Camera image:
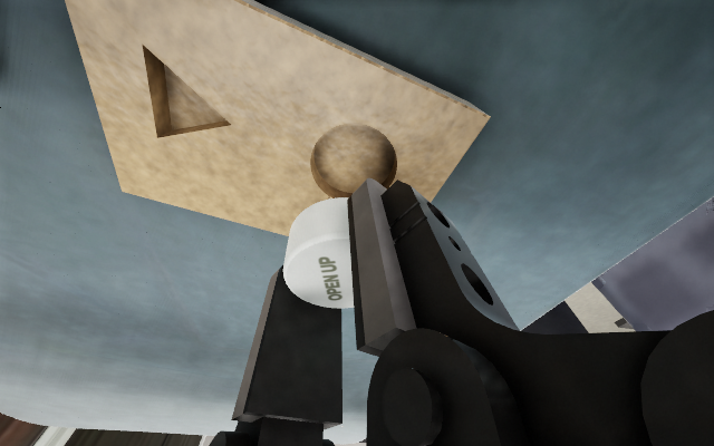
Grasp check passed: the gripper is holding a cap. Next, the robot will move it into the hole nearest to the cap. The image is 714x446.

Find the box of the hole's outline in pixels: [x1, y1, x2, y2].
[310, 123, 397, 203]
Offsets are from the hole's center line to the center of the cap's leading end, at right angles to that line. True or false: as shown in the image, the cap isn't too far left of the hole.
False
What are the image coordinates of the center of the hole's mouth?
x=353, y=168
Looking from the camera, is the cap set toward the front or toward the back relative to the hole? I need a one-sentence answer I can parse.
It is set toward the back.
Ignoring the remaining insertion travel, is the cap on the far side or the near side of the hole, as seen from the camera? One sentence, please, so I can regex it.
It is on the far side.
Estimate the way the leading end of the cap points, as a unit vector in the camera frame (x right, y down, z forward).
[-0.07, -0.65, 0.76]
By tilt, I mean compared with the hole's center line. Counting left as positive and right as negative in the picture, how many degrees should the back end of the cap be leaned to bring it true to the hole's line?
5°
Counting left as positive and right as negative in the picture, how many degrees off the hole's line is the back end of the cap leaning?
-5°
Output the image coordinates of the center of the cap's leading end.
x=342, y=240
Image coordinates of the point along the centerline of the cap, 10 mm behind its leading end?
x=343, y=266
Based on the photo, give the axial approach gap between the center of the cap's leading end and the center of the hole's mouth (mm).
32.3 mm
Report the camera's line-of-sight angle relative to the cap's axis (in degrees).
45°
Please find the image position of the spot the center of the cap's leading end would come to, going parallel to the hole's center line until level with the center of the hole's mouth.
x=347, y=184
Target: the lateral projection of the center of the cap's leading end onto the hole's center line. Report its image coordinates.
x=351, y=220
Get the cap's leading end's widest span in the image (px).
105 px
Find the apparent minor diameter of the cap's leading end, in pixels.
75 px
